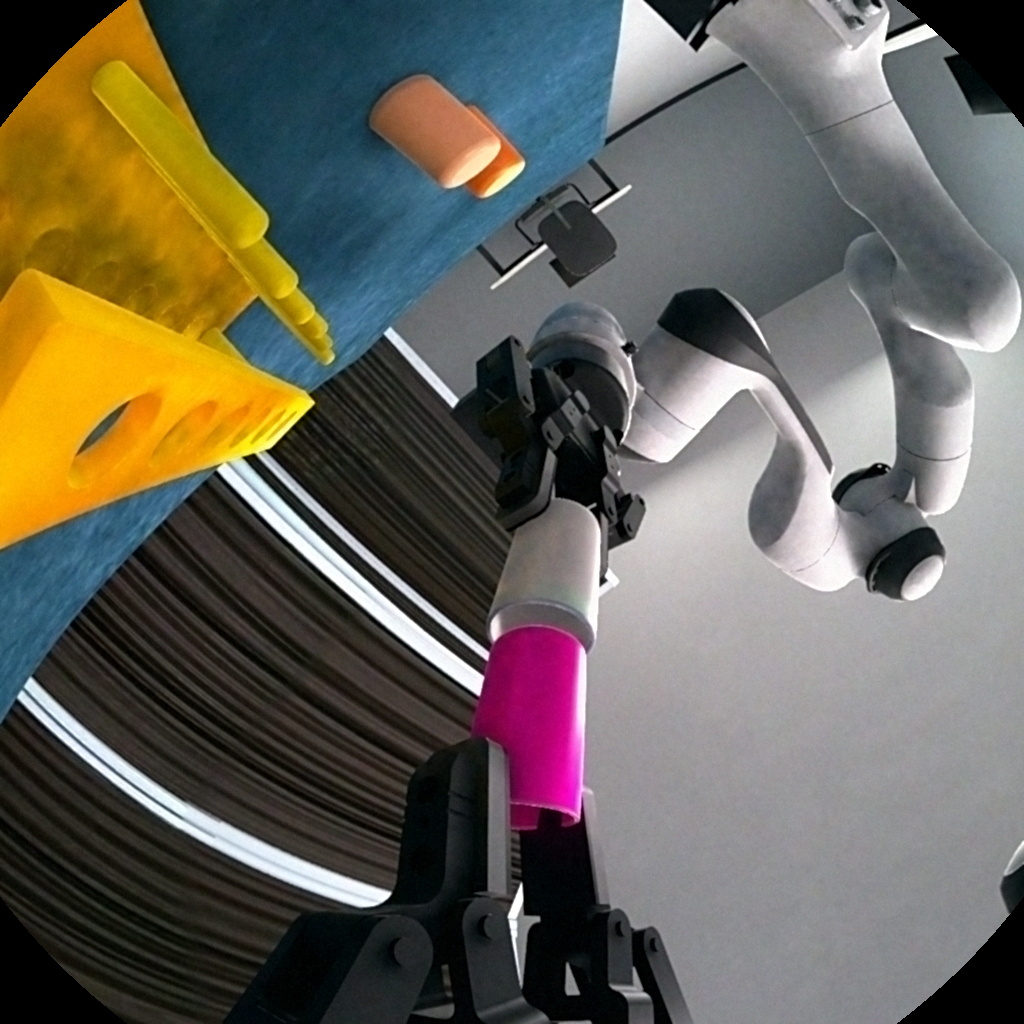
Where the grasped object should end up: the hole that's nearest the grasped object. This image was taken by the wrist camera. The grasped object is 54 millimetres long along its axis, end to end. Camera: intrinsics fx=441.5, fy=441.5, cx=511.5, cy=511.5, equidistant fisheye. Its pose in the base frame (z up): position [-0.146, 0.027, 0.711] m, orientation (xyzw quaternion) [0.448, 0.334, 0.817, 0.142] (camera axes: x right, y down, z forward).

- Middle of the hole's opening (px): [540, 637]
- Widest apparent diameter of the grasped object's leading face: 87 px
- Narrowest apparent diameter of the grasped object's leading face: 49 px
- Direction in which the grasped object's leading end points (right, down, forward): [0.11, -0.60, 0.79]
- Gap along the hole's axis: 5.6 mm
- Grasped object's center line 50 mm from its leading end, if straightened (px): [510, 800]
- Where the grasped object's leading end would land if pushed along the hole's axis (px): [541, 634]
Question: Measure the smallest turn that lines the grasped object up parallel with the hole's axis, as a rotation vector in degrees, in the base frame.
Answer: [2, -1, 3]
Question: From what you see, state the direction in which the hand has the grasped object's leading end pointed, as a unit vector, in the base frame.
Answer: [0.55, 0.83, -0.04]
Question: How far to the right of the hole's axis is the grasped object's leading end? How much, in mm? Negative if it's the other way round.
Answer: 0.2
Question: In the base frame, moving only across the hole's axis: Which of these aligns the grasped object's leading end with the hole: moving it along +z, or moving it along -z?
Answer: +z
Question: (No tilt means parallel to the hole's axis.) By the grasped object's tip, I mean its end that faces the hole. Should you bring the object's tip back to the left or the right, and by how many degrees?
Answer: The right, 3.9°
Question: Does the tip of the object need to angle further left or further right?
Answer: Further right
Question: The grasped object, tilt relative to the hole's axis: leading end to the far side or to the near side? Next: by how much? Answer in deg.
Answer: Near side, 0.2 degrees
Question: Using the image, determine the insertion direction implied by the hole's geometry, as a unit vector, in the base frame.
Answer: [0.51, 0.86, 0.01]
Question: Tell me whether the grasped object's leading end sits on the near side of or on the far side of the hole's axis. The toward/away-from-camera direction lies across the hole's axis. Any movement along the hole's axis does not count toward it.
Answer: Near side
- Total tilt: 3.9 degrees
